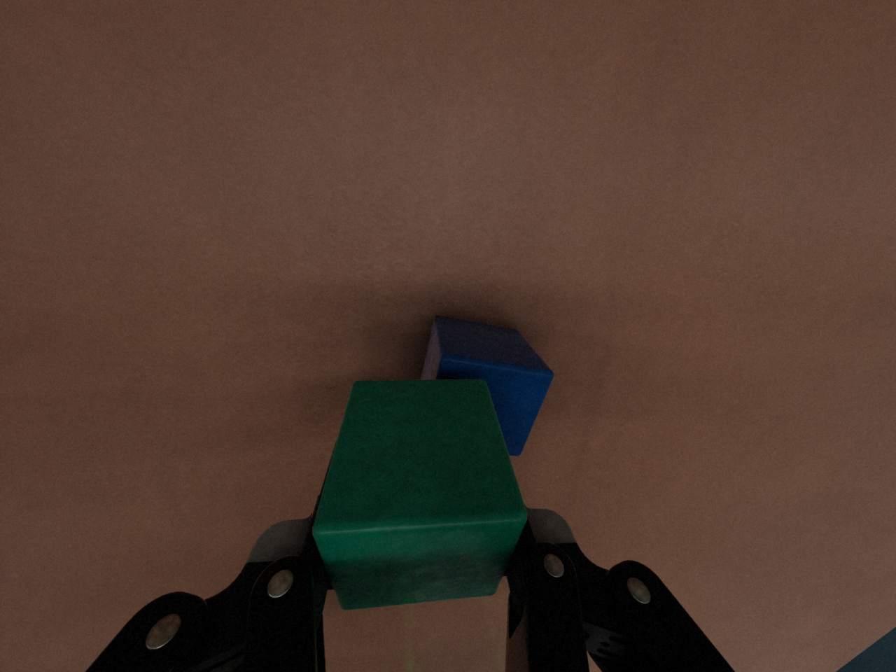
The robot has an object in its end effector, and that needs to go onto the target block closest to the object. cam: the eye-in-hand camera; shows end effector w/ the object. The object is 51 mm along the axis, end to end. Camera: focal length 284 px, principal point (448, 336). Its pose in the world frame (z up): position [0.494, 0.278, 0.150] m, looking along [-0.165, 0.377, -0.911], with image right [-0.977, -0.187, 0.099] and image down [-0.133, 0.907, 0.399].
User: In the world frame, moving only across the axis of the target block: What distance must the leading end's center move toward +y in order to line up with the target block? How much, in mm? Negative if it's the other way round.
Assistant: -4.9
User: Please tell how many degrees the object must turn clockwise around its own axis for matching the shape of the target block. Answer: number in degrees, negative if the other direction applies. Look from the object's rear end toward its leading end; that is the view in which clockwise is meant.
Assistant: 10
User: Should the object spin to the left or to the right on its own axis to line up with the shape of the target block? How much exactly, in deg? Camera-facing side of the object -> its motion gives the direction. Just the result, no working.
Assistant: Right, 10°
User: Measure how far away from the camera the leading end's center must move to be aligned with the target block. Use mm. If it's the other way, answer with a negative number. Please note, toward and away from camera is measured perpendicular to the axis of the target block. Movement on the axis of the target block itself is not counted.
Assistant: 4.8
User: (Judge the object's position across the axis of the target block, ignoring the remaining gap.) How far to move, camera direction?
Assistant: 4.8 mm away from the camera.
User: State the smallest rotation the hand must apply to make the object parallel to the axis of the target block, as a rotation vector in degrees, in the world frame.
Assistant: [9, 1, 0]
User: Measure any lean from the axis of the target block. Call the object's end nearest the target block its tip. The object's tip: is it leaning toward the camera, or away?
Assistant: toward
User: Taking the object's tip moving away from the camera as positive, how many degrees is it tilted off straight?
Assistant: -9°
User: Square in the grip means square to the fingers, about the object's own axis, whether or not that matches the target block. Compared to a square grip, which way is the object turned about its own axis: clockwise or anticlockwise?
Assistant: Anticlockwise
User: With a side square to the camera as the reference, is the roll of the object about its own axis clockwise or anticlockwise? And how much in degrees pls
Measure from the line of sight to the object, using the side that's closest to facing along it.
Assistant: Clockwise, 2°
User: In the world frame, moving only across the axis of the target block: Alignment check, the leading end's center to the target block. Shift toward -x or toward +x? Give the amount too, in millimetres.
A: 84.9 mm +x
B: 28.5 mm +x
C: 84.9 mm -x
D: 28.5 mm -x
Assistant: D
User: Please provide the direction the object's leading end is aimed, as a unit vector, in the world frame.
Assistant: [0.02, -0.15, -0.99]
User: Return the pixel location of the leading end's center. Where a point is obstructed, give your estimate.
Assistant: (420, 422)
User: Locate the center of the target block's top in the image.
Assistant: (485, 412)
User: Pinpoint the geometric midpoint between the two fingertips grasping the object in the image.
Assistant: (420, 446)
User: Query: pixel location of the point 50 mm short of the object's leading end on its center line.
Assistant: (422, 569)
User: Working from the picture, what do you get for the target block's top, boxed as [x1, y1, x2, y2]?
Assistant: [419, 356, 556, 458]
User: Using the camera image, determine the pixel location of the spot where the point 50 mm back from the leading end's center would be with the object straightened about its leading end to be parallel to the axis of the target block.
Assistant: (422, 554)
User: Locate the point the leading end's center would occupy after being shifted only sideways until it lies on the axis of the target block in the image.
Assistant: (488, 419)
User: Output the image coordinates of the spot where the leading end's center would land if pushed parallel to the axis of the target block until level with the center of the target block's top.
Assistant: (420, 416)
